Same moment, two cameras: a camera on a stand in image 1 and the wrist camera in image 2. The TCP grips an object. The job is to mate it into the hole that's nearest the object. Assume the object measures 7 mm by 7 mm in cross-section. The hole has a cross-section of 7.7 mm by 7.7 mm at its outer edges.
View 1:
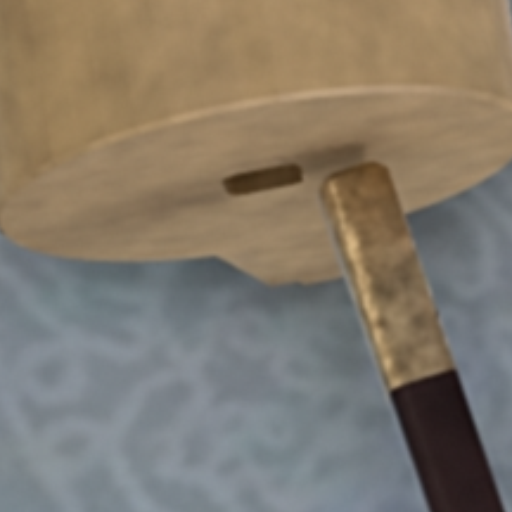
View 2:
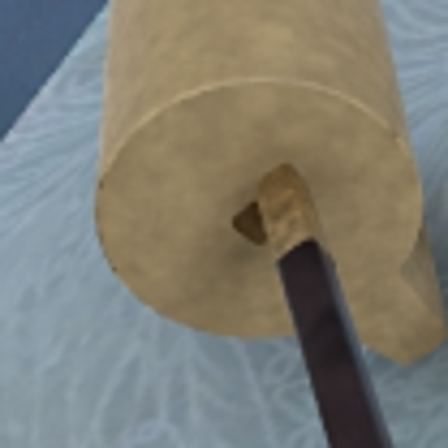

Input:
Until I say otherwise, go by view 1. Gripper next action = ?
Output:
Tilt the object's tail end 8 degrees to the left, pivoting on its leading end. Roll it 8 degrees anticlockwise, as seen from its tail end. Shift the object 8.2 mm to the left and 5.1 mm away from the viewer. Then push it straight in.

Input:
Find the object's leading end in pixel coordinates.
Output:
(350, 175)

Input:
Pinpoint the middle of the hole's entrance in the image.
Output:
(263, 179)

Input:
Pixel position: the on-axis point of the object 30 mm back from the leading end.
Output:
(449, 465)

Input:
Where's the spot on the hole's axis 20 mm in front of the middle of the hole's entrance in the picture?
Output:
(299, 379)

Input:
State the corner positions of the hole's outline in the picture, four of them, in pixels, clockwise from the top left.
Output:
(218, 178), (297, 162), (308, 181), (230, 197)

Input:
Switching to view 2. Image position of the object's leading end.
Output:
(281, 184)

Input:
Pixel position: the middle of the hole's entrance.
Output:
(260, 222)

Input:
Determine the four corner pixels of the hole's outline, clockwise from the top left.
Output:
(226, 222), (260, 194), (294, 221), (260, 248)

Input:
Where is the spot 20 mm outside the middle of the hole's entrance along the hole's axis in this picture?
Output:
(266, 306)

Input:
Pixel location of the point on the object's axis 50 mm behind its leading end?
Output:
(344, 390)

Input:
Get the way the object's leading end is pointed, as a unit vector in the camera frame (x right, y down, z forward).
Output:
[-0.17, -0.64, 0.75]

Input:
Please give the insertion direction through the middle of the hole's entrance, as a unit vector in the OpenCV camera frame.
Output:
[-0.07, -0.73, 0.68]

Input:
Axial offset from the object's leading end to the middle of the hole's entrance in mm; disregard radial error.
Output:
2.5 mm

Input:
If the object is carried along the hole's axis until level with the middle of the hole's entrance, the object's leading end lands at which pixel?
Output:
(280, 174)

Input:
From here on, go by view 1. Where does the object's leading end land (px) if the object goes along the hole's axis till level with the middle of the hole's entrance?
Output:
(345, 150)
